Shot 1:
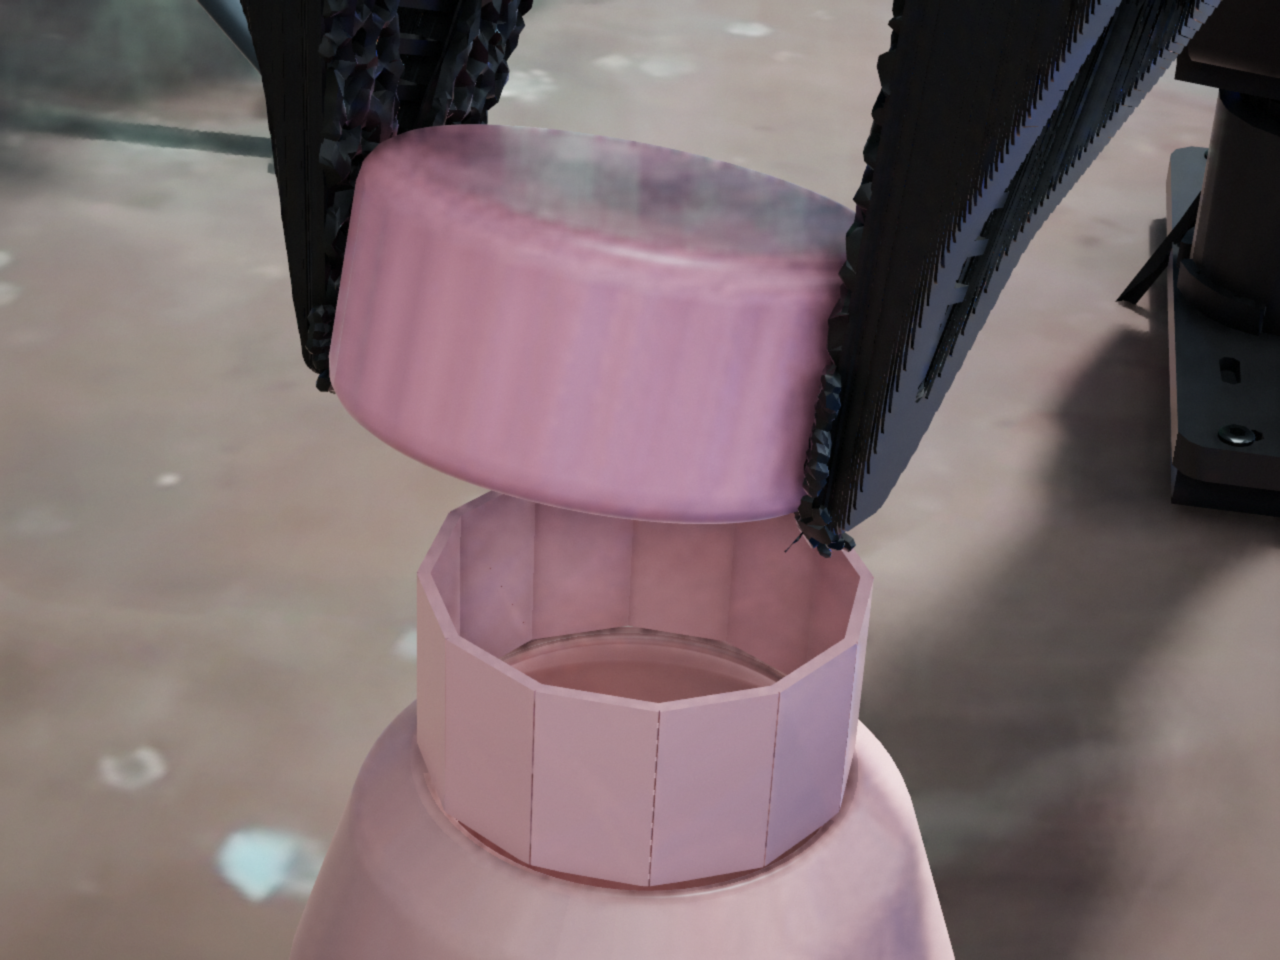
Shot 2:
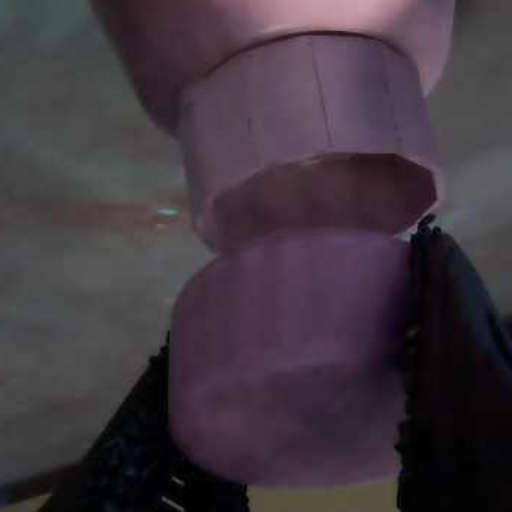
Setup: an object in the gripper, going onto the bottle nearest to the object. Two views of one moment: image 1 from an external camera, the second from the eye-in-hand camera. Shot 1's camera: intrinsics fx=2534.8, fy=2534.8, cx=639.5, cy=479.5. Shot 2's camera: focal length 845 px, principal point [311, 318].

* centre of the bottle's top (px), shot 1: [646, 574]
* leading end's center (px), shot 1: [588, 433]
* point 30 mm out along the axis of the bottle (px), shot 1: [660, 320]
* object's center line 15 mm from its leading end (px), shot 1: [615, 292]
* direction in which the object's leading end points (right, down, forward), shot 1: [-0.19, 0.93, 0.31]
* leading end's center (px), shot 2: [315, 310]
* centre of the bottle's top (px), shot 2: [320, 214]
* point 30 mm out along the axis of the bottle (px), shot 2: [349, 366]
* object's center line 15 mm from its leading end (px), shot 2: [322, 381]
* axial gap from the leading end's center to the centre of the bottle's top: 16.9 mm
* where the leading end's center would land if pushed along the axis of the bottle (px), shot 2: [300, 229]
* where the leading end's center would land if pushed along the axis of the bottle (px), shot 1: [583, 573]
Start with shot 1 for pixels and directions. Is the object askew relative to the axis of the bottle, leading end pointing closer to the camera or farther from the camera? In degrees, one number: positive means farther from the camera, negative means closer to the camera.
-13
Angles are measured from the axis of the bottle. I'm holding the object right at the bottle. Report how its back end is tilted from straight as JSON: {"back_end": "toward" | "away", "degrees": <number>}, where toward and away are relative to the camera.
{"back_end": "away", "degrees": 13}
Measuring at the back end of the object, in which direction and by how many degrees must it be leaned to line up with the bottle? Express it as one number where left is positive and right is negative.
+8°
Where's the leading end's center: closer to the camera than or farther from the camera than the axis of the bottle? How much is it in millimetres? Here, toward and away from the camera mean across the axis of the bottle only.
0.3 mm closer
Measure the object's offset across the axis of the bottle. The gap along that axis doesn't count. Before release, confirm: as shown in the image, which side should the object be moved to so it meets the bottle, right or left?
Right
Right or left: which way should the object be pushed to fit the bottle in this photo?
It should be pushed to the right.
